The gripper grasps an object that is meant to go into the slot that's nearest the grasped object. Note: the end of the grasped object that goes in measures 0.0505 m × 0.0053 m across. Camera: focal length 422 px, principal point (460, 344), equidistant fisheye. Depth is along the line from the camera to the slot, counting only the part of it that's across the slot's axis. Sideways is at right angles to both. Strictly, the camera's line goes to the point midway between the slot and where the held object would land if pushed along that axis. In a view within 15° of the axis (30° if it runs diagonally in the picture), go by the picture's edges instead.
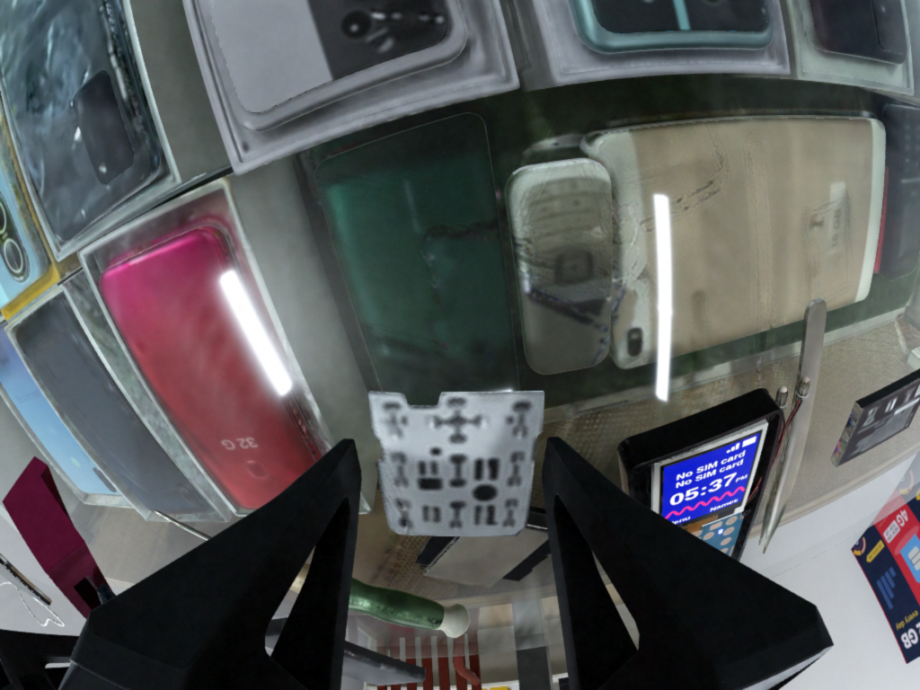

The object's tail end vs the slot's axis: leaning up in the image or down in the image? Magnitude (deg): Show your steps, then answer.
Leading end at (104, 602)
10 mm back along its center line: (118, 615)
If it were straight, that would be at (117, 616)
The difference has a component of 1.6 px up in the image
At about 1.71 px/mm, that's 1.6 / 1.71 = 0.9 mm
Its tail end leans asin(0.9 / 10) = 5° that way, so its leading end points down in the image
Answer: Up, 5 deg
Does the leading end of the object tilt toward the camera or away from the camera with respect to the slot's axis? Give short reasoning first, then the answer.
If it were straight, the object would be seen about 70° from end-on
It's seen about 72° from end-on
Its tail end leans 72 - 70 = 2° away from the camera, so its leading end points toward the camera
Answer: Toward
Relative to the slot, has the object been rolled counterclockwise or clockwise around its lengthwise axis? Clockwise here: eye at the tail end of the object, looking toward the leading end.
Clockwise
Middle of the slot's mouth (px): (94, 599)
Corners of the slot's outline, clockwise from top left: (73, 587), (88, 574), (111, 608), (99, 618)
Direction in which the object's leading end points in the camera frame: [-0.84, -0.54, 0.00]
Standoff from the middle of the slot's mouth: 5.0 mm
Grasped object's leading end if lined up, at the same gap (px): (100, 606)
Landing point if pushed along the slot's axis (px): (98, 594)
